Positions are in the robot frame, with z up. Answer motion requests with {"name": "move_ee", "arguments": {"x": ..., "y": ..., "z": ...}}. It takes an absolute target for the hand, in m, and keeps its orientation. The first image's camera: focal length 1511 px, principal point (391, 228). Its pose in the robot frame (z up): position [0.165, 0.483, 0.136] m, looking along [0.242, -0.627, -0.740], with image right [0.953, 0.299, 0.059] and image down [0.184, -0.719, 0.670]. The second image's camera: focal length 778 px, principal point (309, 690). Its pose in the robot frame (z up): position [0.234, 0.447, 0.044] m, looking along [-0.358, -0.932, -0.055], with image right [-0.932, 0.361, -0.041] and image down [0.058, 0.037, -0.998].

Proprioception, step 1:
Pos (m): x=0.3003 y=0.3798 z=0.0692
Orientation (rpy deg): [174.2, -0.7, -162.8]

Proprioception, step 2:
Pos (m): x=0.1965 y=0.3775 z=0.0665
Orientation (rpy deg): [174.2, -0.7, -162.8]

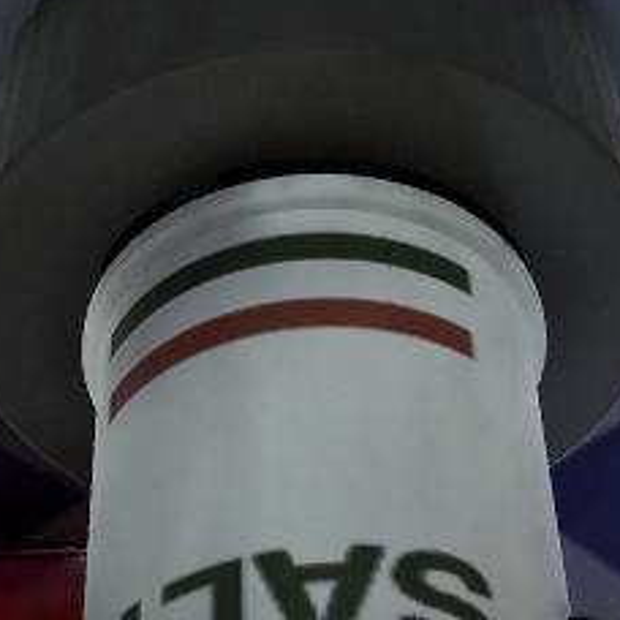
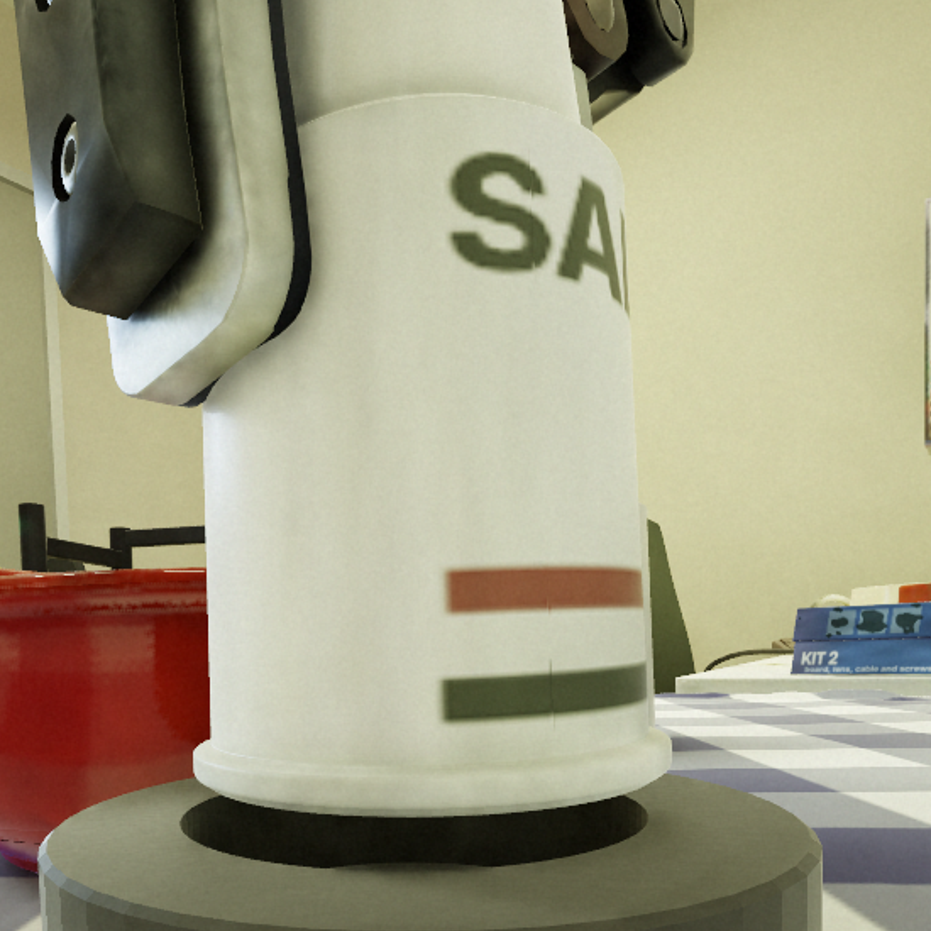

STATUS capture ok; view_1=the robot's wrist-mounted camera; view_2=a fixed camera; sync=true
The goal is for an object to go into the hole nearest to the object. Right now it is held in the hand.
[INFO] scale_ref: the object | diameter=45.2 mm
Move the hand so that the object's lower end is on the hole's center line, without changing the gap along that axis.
{"name": "move_ee", "arguments": {"x": 0.1972, "y": 0.3749, "z": 0.0665}}

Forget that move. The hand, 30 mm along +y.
{"name": "move_ee", "arguments": {"x": 0.1965, "y": 0.4075, "z": 0.0665}}
